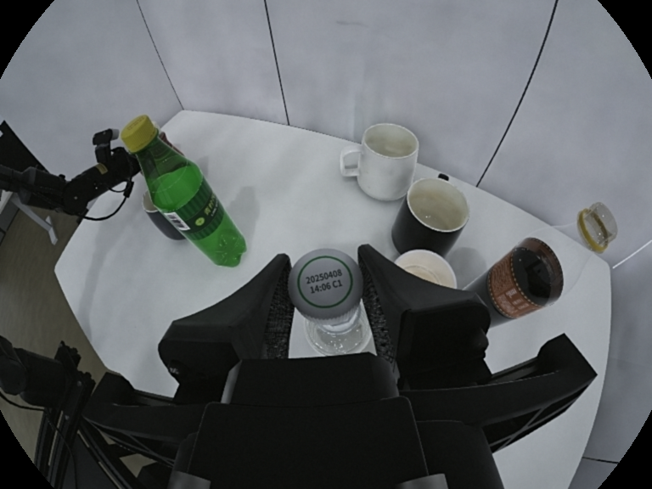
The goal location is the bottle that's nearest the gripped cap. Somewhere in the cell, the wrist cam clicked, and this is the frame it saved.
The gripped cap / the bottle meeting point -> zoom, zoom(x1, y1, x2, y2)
zoom(270, 250, 390, 370)
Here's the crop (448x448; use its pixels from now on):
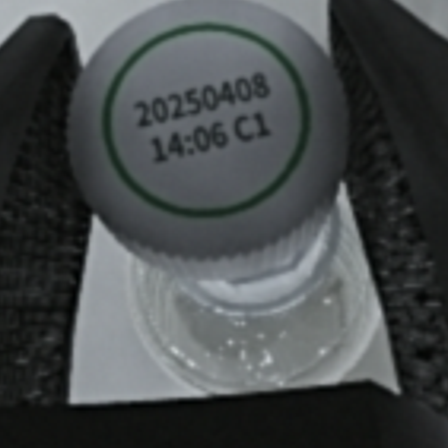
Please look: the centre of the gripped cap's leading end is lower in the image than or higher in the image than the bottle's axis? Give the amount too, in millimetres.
lower, 2.4 mm
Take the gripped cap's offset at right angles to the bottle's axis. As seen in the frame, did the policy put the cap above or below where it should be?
Below
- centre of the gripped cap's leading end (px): (214, 155)
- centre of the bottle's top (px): (246, 206)
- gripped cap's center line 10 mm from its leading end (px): (208, 129)
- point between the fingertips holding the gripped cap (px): (207, 60)
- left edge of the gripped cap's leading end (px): (86, 157)
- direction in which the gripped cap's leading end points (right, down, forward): [0.07, 0.46, 0.89]
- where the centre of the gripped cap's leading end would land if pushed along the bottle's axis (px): (228, 221)
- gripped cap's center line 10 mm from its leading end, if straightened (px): (208, 129)
